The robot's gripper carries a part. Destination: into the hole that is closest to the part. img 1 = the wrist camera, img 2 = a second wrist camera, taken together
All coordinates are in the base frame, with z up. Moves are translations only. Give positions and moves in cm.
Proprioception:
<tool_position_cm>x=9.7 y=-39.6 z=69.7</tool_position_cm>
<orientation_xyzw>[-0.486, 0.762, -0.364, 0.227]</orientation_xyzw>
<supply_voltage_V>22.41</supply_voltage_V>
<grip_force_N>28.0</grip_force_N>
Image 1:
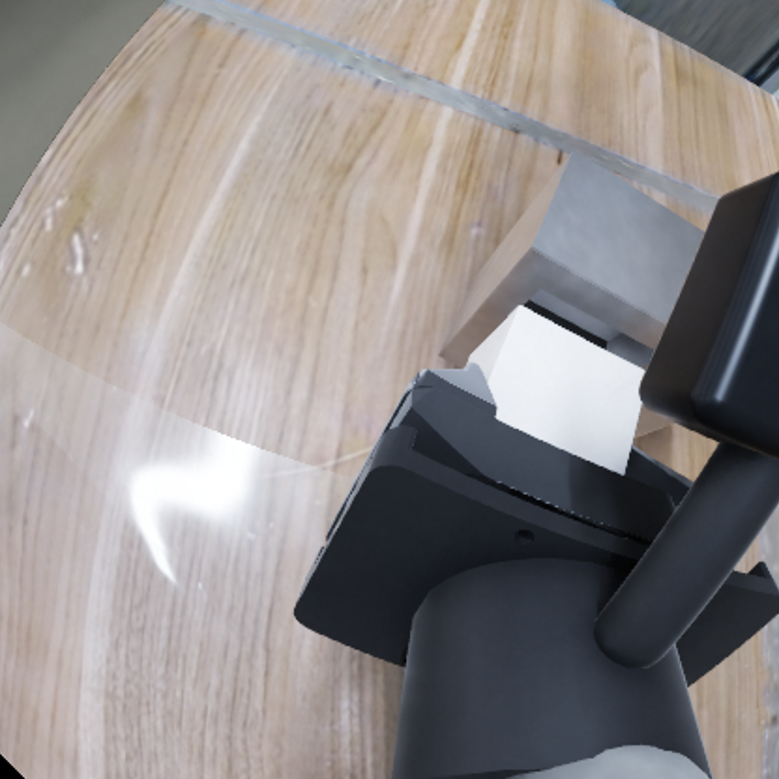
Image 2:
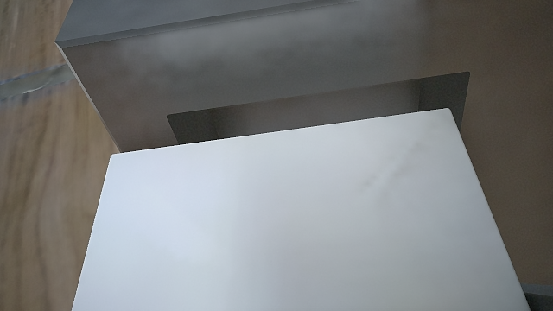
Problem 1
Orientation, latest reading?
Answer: [-0.486, 0.762, -0.364, 0.227]
